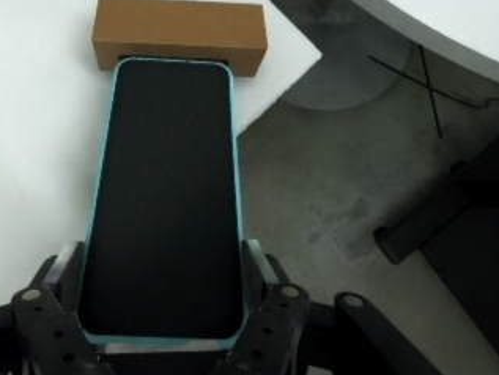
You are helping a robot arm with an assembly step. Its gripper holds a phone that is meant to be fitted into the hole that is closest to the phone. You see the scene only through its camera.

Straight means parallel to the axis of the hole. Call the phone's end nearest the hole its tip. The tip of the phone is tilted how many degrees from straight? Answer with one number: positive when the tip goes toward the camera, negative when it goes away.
-5°
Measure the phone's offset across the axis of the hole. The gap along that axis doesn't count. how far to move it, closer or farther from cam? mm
farther, 10.7 mm
